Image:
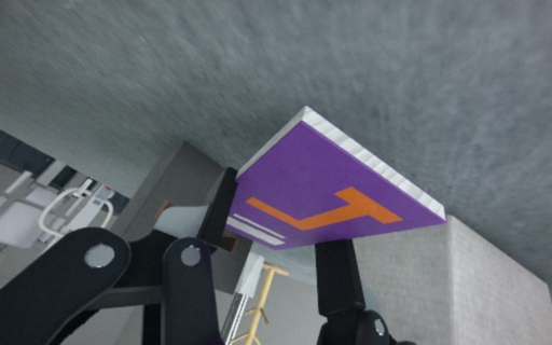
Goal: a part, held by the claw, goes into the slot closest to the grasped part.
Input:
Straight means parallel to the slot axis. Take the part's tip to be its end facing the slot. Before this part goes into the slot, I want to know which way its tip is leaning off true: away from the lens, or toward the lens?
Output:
Away from the lens
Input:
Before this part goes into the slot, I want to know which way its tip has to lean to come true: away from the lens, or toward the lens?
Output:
Toward the lens
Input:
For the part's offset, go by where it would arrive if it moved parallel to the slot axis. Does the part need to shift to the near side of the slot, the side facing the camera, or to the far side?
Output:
near
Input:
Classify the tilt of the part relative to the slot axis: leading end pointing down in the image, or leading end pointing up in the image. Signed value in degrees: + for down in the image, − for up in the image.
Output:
10
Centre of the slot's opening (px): [202, 229]
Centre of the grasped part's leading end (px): [240, 229]
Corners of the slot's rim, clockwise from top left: [168, 202], [236, 238], [230, 252], [158, 218]
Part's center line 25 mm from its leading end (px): [256, 223]
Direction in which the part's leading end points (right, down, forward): [-0.51, 0.36, 0.78]
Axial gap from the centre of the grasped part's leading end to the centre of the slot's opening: 43 mm
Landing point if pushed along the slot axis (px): [210, 226]
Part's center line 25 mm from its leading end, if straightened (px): [264, 231]
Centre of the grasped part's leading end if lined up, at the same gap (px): [231, 232]
